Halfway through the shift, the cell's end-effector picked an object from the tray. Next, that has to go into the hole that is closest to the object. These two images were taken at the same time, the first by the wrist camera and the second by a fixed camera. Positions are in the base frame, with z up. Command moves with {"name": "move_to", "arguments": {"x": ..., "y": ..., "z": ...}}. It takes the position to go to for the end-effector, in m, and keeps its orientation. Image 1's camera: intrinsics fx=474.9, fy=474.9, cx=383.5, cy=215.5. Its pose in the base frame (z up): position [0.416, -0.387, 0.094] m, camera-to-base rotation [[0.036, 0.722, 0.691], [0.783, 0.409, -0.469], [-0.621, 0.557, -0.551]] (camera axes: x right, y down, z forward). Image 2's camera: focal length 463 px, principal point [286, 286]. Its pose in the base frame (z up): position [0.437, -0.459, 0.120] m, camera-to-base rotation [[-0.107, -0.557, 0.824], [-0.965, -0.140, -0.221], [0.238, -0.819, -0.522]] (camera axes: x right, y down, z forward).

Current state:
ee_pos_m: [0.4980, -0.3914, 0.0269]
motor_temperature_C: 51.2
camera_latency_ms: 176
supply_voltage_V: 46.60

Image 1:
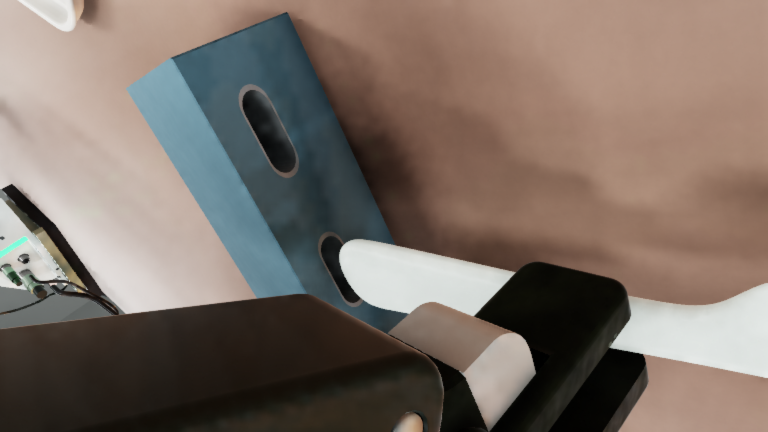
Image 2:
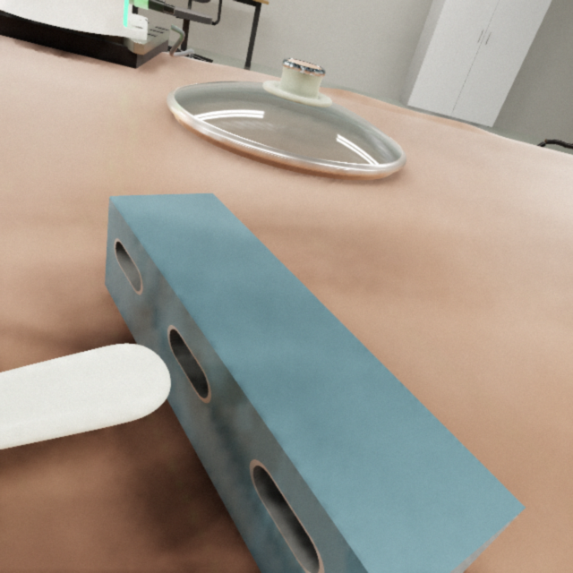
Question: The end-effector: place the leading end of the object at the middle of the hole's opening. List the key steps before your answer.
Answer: Now at [0.4980, -0.3914, 0.0269]
Move by [0.0070, -0.0053, -0.0032]
x: 0.4980 + 0.0070 = 0.5050
y: -0.3914 - 0.0053 = -0.3967
z: 0.0269 - 0.0032 = 0.0237
Final answer: {"name": "move_to", "arguments": {"x": 0.5050, "y": -0.3967, "z": 0.0237}}
